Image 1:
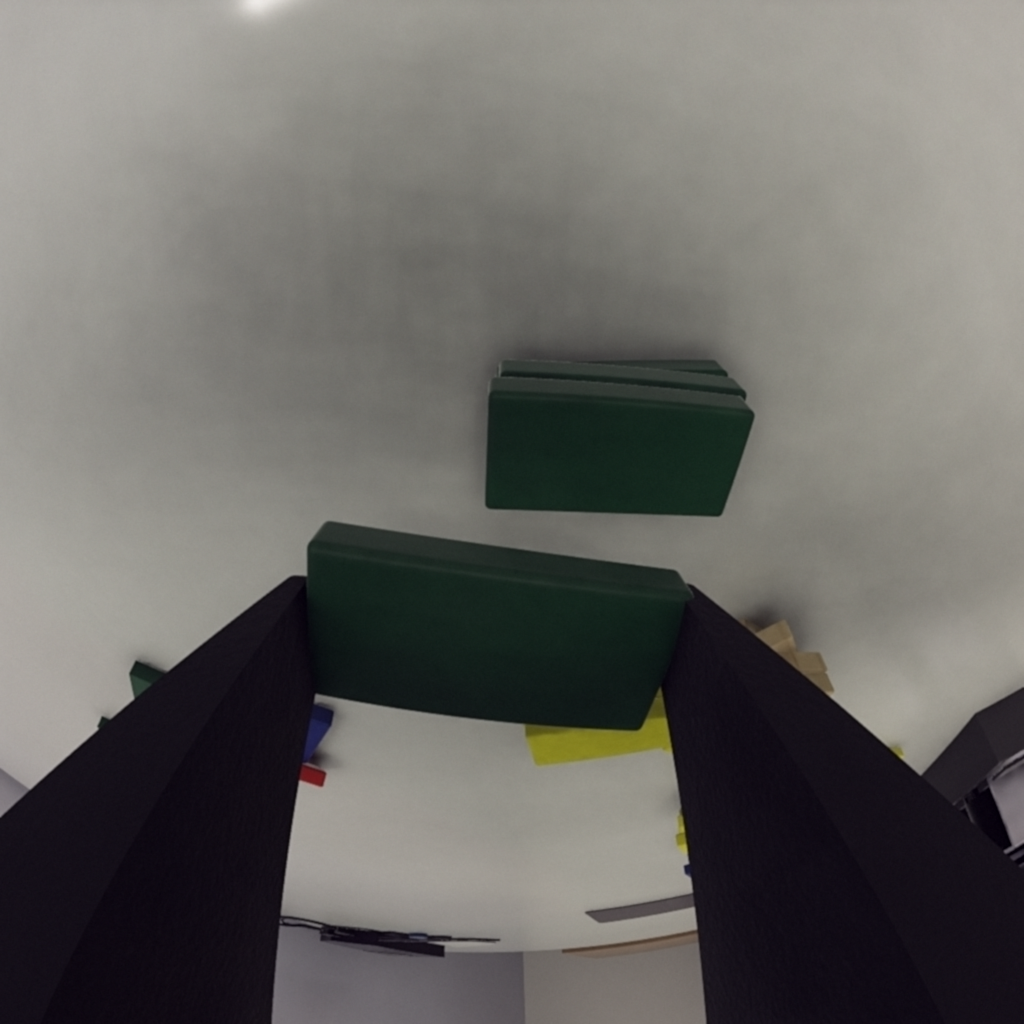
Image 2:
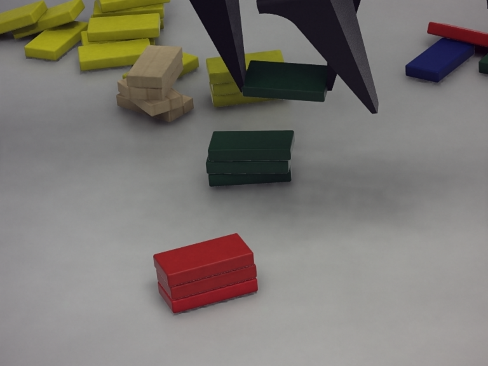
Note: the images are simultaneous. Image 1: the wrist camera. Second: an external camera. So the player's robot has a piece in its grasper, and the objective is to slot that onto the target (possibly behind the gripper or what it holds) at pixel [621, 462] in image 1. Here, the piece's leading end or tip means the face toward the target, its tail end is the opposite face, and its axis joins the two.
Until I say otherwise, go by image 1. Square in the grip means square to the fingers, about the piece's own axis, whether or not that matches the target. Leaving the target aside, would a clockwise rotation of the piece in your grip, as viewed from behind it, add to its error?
Yes
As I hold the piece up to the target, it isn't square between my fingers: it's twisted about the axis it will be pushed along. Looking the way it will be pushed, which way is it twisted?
Clockwise
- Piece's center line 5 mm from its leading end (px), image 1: [492, 646]
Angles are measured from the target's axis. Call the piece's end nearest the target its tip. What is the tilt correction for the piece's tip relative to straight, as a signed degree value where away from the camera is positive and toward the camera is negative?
-15°
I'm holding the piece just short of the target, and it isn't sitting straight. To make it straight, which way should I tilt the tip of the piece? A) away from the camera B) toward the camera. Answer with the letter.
B
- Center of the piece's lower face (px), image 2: [287, 86]
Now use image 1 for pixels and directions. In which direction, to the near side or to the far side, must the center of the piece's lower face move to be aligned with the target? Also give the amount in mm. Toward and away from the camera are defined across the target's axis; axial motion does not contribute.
Near side, 2.2 mm
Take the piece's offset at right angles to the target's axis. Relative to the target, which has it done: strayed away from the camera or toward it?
away
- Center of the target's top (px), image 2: [251, 139]
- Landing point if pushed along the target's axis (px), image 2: [290, 132]
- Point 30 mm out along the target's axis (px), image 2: [246, 86]
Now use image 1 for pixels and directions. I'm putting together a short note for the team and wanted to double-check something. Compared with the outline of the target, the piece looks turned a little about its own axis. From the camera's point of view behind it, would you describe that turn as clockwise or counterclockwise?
Clockwise
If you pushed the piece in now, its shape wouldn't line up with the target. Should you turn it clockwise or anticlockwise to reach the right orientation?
Turn it anticlockwise.
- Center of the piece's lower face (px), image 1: [492, 621]
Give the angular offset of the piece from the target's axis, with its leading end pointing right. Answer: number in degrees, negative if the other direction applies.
-4
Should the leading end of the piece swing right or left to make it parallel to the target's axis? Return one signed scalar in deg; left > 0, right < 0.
-4
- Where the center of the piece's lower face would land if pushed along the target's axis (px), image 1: [493, 494]
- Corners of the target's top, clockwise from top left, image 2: [212, 130], [294, 129], [290, 148], [206, 149]
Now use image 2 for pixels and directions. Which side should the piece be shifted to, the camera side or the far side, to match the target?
The camera side, 4.2 mm.
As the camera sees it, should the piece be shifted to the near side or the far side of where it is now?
the near side
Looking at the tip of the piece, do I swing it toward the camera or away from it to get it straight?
Toward
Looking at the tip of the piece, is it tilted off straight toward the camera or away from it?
Away
